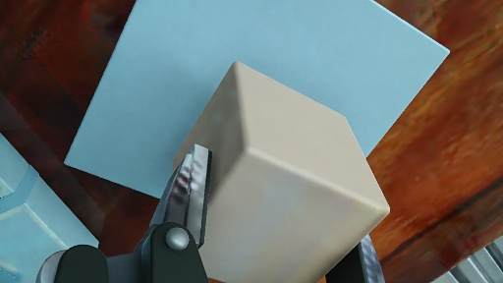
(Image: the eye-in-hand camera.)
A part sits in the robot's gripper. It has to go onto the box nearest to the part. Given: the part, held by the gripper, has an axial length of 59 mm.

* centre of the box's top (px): (255, 108)
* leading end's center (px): (257, 137)
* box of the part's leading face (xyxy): [171, 57, 346, 200]
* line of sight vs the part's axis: 36°
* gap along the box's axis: 30.5 mm
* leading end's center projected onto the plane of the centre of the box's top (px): (249, 107)
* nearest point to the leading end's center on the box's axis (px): (264, 138)
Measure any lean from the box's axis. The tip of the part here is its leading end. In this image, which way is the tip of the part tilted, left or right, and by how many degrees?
Right, 3 degrees
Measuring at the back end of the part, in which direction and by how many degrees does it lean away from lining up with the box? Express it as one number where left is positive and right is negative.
+3°
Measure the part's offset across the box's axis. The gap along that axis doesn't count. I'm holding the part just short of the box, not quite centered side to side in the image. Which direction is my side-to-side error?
Leftward.
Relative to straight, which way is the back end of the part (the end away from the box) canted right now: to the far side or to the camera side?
Far side
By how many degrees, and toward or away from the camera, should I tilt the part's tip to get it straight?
5 degrees, away from the camera.
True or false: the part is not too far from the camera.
True
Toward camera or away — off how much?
1.4 mm toward the camera.
